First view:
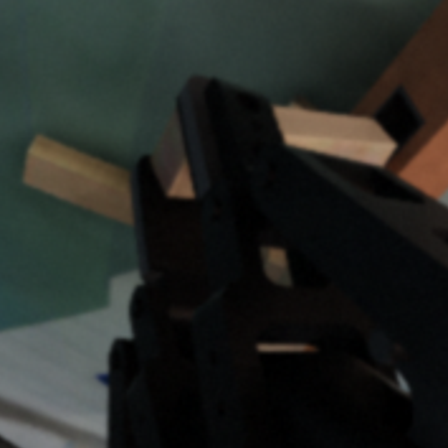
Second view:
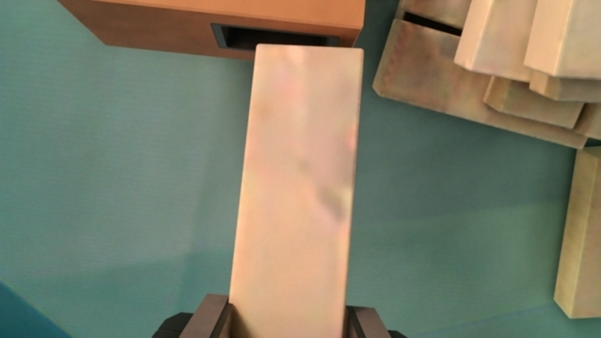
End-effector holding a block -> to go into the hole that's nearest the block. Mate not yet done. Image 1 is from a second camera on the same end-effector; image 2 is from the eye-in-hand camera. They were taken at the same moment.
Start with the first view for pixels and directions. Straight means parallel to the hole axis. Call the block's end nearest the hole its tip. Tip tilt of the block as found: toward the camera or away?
As found, the tip is tilted 4° away from the camera.

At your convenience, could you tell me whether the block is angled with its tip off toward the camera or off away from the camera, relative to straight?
Away

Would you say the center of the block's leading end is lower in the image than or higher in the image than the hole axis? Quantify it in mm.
10 mm lower

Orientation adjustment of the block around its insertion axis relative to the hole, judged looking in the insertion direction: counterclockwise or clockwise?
clockwise

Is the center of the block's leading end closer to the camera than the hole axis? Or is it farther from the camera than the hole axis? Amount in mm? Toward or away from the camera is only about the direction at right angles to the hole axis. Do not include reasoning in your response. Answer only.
3 mm farther

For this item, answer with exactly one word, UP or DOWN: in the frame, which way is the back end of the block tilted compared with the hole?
DOWN
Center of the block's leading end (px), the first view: (367, 159)
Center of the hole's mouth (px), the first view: (385, 133)
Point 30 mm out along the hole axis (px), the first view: (320, 121)
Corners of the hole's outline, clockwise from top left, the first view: (398, 90), (419, 123), (372, 174), (354, 141)
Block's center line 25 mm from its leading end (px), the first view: (313, 156)
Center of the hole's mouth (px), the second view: (275, 42)
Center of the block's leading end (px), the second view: (311, 57)
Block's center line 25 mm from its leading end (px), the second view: (302, 158)
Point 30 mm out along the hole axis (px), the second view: (264, 160)
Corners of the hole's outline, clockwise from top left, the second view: (220, 25), (330, 37), (323, 57), (227, 47)
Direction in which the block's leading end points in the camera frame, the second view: [0.09, -0.98, 0.15]
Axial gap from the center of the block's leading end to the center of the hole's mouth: 4 mm
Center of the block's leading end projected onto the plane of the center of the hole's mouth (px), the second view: (313, 40)
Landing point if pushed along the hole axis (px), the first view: (375, 160)

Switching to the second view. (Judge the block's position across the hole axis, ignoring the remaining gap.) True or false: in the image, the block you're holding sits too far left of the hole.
False
